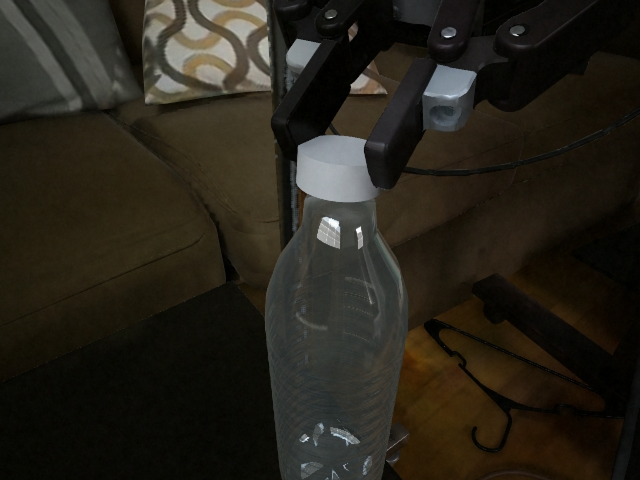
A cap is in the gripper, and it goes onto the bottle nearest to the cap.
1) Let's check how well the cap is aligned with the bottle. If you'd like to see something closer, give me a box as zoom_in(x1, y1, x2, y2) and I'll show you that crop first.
zoom_in(280, 130, 410, 260)
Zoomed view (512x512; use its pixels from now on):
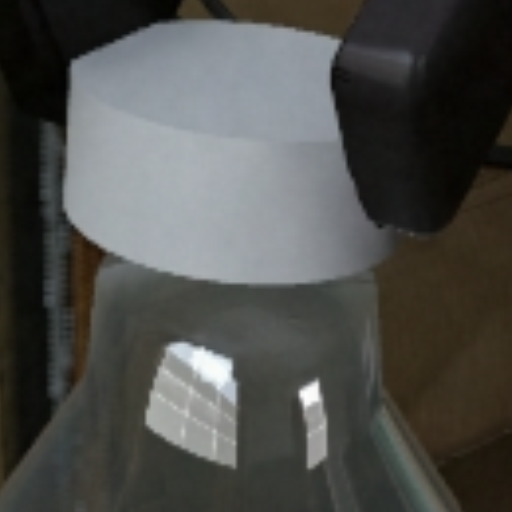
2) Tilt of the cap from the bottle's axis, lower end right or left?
Left
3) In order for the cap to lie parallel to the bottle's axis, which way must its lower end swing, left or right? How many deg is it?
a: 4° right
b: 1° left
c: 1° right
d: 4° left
a
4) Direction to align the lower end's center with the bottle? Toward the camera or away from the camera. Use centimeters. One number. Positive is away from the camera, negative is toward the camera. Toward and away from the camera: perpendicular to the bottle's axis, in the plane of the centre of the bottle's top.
0.02
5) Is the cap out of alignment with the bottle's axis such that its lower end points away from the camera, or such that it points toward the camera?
Toward
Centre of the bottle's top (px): (236, 279)
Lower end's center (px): (233, 209)
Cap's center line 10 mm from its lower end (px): (245, 99)
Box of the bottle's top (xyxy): [94, 211, 378, 357]
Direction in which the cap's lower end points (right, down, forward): [-0.08, 0.86, 0.51]
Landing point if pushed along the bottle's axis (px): (231, 280)
